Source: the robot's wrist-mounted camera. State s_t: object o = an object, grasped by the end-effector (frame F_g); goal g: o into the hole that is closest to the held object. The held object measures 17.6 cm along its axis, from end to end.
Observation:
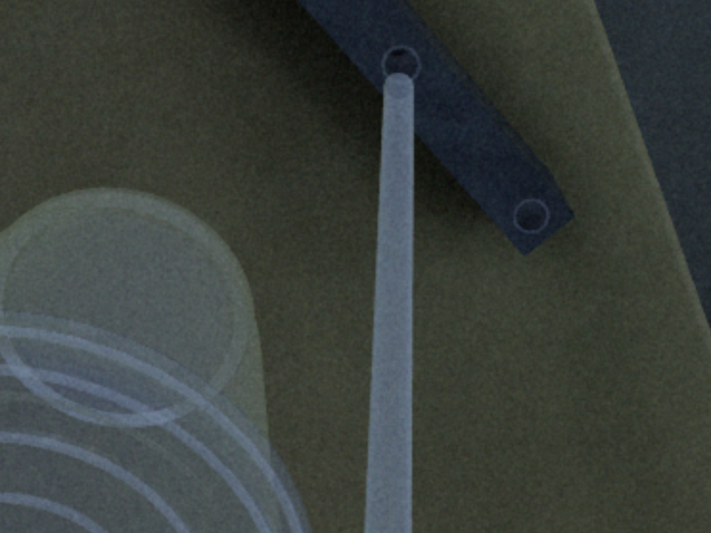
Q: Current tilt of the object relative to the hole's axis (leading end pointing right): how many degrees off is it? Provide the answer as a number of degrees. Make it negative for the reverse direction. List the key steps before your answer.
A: Leading end at [398, 86]
50 mm back along its center line: [395, 224]
If it were straight, that would be at [414, 156]
The difference has a component of 19.4 px left
At about 5.93 px/mm, that's 19.4 / 5.93 = 3.3 mm
Its tail end leans asin(3.3 / 50) = 4° that way, so its leading end points right
=> +4
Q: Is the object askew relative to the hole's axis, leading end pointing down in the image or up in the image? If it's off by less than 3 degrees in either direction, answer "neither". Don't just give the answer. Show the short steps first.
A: Leading end at [398, 86]
50 mm back along its center line: [395, 224]
If it were straight, that would be at [414, 156]
The difference has a component of 69.9 px down in the image
At about 5.69 px/mm, that's 69.9 / 5.69 = 12.3 mm
Its tail end leans asin(12.3 / 50) = 14° that way, so its leading end points up in the image
=> up
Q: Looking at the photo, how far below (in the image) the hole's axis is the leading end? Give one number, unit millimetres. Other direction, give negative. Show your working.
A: Leading end at [398, 86], hole at [401, 65]
Gap along the axis ≈ 2.3 mm
Pushed straight in, it lands at [398, 83]
Its miss has a component of 18.2 px down in the image
Scale that way ≈ 4.91 px/mm
Offset = 18.2 / 4.91 = 3.7 mm
=> +3.7
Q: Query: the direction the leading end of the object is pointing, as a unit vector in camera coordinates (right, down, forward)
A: [-0.02, -0.64, 0.77]
